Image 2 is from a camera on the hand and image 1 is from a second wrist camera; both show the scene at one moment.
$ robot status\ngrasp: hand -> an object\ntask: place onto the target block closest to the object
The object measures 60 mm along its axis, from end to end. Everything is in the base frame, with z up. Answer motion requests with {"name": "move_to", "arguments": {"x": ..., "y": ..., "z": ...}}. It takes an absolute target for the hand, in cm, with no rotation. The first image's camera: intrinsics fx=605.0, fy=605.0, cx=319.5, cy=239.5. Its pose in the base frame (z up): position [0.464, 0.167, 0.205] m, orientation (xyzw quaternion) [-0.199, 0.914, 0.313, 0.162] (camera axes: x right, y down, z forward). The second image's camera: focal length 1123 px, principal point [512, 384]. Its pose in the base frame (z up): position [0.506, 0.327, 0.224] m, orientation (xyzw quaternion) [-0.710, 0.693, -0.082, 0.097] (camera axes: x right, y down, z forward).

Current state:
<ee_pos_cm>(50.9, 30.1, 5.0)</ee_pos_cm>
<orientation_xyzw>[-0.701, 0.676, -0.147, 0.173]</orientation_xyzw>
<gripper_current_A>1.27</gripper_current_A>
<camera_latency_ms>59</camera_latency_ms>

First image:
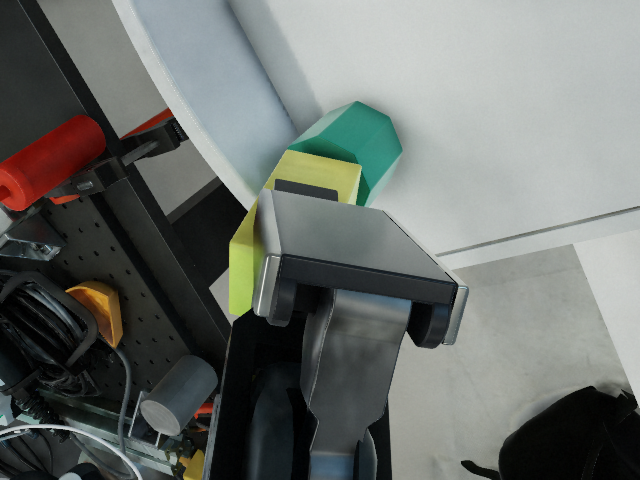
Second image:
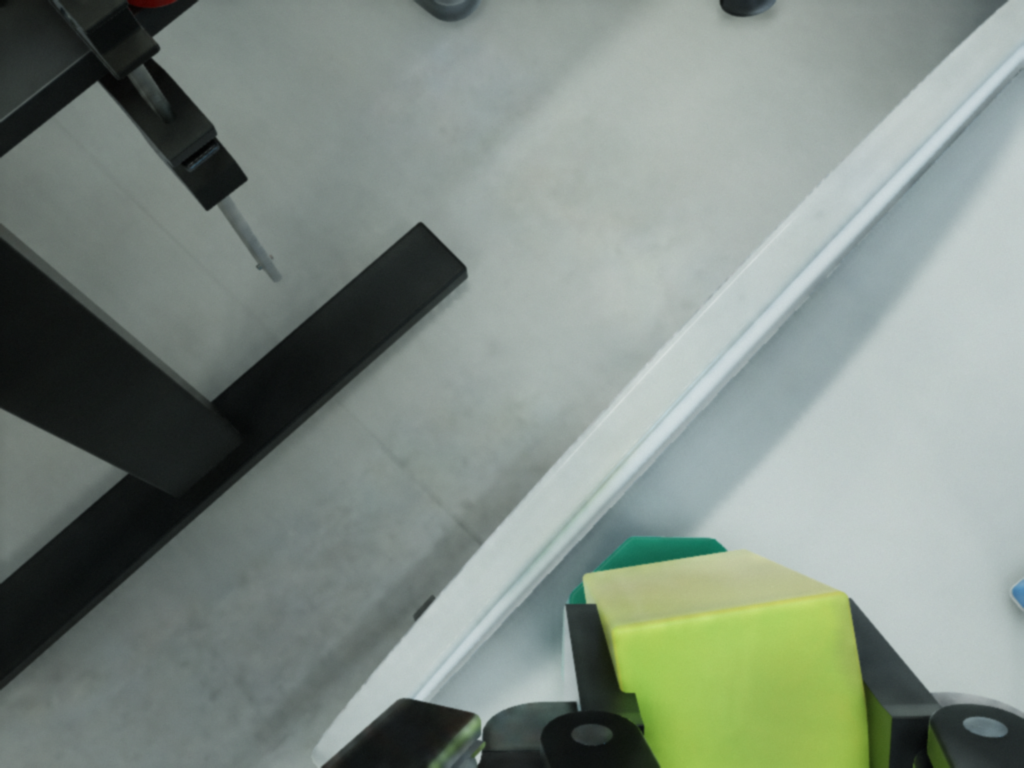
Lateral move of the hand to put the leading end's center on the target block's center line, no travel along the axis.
{"name": "move_to", "arguments": {"x": 50.9, "y": 30.1, "z": 5.0}}
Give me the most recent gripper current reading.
1.27 A
